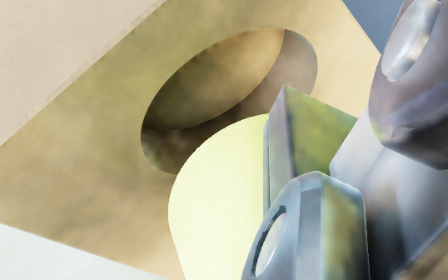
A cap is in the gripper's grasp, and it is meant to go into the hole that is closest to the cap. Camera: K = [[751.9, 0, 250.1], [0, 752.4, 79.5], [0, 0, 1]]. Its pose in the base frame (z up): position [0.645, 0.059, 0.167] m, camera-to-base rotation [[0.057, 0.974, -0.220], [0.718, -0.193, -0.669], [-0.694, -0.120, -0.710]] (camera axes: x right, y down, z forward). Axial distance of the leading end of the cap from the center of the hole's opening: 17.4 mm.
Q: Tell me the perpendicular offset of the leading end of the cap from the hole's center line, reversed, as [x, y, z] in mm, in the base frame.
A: [-2.1, 2.8, -1.8]
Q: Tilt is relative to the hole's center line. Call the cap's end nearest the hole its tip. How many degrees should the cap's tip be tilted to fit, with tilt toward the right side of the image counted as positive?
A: -3°
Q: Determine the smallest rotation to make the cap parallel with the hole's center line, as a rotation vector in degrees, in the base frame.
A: [-13, 17, -10]
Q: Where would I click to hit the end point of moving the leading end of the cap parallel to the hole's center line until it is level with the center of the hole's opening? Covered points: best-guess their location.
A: (214, 120)
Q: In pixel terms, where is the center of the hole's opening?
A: (233, 106)
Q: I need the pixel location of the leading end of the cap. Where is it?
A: (265, 199)
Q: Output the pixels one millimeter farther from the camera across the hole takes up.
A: 3.4
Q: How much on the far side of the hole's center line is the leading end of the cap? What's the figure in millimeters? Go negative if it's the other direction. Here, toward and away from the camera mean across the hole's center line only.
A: 0
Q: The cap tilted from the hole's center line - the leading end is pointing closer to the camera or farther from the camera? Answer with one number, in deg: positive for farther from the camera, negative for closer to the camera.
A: 24
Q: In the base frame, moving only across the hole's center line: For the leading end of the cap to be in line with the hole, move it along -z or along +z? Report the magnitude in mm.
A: -z, 2 mm
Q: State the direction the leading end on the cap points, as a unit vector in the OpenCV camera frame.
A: [-0.28, -0.43, 0.86]
